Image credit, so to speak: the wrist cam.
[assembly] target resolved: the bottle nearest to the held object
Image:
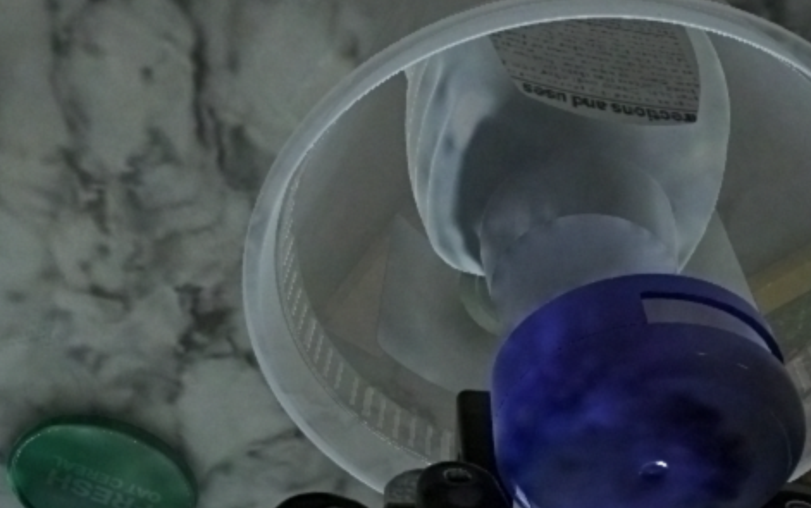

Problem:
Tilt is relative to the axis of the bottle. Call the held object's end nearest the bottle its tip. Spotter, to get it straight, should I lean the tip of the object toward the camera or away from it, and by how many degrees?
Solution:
Away from the camera, 4°

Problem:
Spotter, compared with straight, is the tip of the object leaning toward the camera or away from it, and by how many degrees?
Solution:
Toward the camera, 4°

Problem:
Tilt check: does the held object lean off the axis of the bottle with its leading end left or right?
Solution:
Left

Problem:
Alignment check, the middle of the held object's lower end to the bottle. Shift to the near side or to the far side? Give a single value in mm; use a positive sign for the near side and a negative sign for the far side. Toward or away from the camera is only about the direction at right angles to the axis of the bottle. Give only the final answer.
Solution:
-0.3

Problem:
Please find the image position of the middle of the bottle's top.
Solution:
[583, 291]

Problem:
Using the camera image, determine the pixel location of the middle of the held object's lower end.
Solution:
[631, 381]

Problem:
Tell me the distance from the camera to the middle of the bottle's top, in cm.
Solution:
14.5 cm

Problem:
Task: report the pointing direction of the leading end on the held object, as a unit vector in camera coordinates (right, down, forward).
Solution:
[0.01, -0.61, 0.79]

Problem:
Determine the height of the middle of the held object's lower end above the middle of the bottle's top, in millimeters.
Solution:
22.2 mm

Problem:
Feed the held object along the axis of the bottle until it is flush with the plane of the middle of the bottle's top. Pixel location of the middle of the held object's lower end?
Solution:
[613, 286]

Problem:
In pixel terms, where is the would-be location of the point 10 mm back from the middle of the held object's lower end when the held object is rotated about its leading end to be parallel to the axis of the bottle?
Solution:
[641, 433]
